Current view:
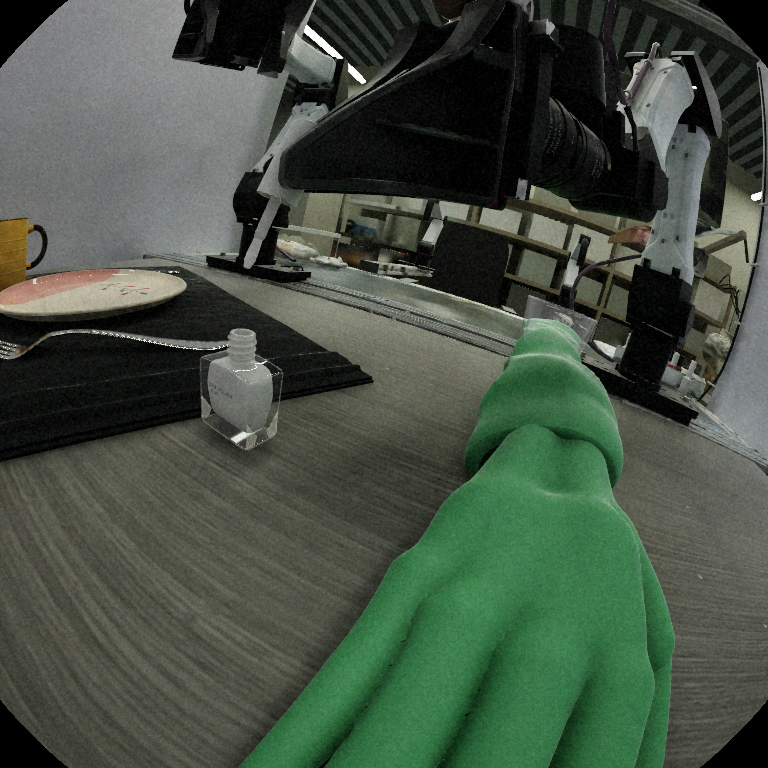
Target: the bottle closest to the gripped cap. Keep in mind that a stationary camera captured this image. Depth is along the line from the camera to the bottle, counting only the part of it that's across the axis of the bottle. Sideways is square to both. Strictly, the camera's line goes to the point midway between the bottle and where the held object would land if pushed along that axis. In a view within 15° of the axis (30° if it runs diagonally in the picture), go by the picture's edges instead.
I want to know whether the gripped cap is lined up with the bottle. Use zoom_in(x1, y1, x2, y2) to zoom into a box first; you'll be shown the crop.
zoom_in(140, 190, 340, 390)
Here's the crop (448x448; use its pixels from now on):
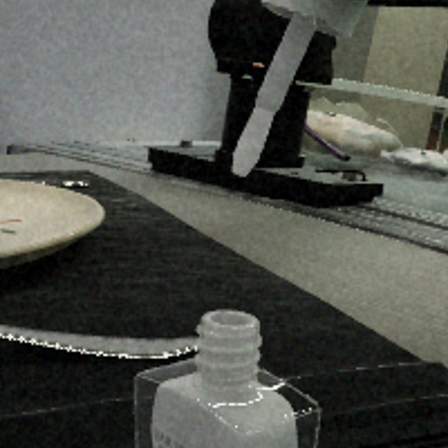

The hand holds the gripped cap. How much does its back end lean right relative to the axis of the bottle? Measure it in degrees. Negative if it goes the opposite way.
13.6

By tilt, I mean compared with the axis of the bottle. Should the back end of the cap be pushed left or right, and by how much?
Left, 13.6°

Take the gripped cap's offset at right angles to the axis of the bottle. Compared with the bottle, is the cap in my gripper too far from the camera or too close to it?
It's too close to the camera.

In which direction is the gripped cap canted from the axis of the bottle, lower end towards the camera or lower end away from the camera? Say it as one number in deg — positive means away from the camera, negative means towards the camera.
-1.2

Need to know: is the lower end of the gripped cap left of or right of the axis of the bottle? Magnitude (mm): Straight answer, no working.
Left, 1 mm

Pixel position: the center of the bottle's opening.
(230,318)

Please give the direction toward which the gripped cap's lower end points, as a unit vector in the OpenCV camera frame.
[-0.42, 0.87, 0.25]

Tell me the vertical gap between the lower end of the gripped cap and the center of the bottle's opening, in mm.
25 mm

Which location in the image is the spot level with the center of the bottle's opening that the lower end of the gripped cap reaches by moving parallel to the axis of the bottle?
(221,321)
